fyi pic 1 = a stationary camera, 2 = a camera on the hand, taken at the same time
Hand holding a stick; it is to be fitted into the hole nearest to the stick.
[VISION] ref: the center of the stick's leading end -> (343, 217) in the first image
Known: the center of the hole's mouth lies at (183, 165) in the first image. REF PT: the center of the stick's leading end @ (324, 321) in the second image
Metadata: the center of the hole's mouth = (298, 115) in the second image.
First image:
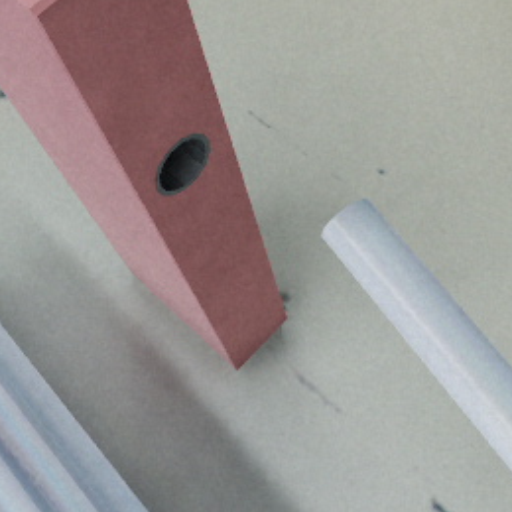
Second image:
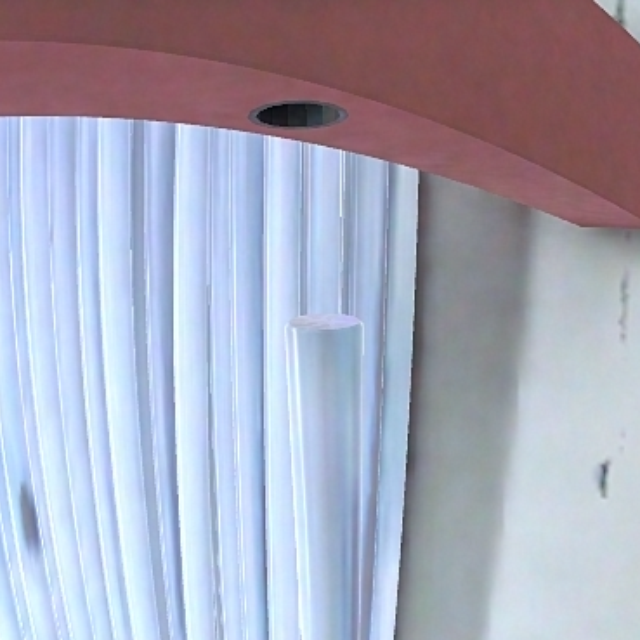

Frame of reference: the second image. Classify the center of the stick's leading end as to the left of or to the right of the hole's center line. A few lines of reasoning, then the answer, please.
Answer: Leading end at (324, 321), hole at (298, 115)
Gap along the axis ≈ 24.7 mm
Pushed straight in, it lands at (320, 93)
Its miss has a component of 22.6 px to the right
Scale that way ≈ 9.79 px/mm
Offset = 22.6 / 9.79 = 2.3 mm
Final answer: Right

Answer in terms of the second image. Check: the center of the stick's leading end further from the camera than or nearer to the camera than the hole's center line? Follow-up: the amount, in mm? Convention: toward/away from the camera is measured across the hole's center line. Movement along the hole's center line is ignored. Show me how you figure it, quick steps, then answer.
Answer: The second image: leading end at (324, 321), hole at (298, 115)
The first image: leading end at (343, 217), hole at (183, 165)
Let g be the gap along the axis, d the offset away from the second image's camera, and s the offset to the right in the second image
s ≈ 2.3 mm
In the second image it looks 20.9 mm out along the axis: 0.94 g + 0.33 d - 0.01 s = 20.9
In the first image it looks -7.7 mm across the axis (down is positive): 0.91 d - 0.42 s = -7.7
Solving: g = 24.9 mm, d = -7.4 mm
Final answer: 7.4 mm nearer

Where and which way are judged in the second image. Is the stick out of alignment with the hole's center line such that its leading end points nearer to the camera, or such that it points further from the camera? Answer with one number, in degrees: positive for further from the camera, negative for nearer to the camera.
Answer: -15
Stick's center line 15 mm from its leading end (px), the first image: (419, 308)
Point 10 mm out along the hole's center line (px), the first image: (231, 203)
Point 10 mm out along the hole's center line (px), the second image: (299, 196)
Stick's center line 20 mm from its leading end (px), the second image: (327, 492)
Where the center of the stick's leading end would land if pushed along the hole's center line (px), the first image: (213, 121)
